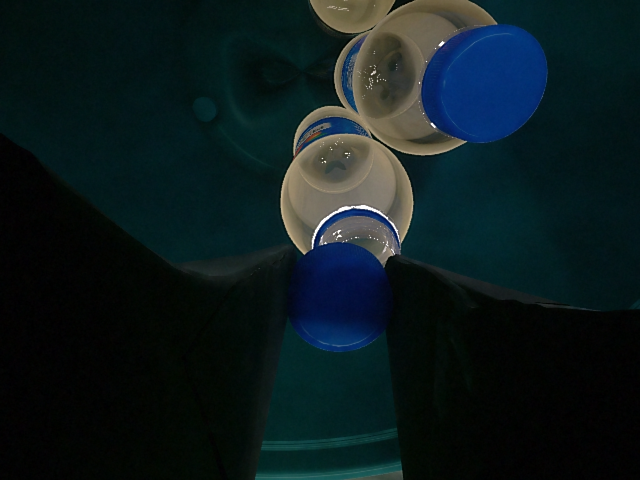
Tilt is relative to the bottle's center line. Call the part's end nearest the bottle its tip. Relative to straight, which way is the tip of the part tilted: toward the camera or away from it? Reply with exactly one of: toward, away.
away
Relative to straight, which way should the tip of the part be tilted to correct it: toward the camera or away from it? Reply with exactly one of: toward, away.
toward
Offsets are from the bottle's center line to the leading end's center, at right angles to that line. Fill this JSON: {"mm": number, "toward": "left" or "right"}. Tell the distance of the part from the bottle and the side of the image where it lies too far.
{"mm": 8, "toward": "left"}
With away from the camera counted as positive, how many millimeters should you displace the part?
-2 mm
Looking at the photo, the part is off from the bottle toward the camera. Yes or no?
No
